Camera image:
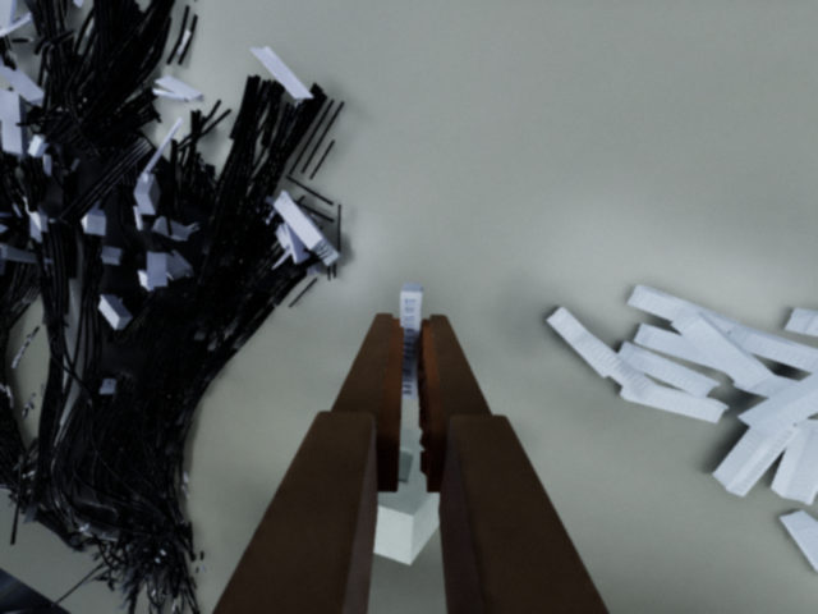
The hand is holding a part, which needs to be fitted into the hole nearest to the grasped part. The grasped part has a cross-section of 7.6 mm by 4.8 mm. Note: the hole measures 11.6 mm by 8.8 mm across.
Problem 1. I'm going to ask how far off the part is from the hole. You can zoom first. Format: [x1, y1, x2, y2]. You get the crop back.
[160, 230, 470, 540]
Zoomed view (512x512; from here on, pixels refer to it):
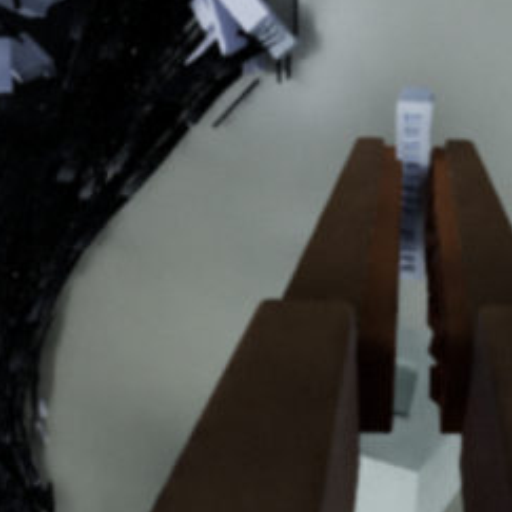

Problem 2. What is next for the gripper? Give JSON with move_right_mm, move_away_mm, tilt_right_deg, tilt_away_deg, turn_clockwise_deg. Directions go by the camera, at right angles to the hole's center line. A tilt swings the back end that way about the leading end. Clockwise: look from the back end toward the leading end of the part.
{"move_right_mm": -2.6, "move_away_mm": 0.5, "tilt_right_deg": 0, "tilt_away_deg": -1, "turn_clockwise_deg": 7}

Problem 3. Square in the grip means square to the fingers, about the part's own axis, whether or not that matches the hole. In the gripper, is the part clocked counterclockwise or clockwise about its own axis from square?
Clockwise

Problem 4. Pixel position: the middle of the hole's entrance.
(394, 384)

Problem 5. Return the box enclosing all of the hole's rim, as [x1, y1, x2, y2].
[364, 354, 421, 418]

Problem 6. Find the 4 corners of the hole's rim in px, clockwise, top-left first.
(382, 354), (421, 364), (408, 418), (364, 406)

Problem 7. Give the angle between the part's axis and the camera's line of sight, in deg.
48 degrees

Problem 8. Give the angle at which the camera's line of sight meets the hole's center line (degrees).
33 degrees

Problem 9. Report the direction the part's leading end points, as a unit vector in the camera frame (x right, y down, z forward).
[-0.03, 0.91, 0.41]

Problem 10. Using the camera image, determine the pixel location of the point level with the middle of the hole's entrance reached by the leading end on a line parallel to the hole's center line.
(406, 387)
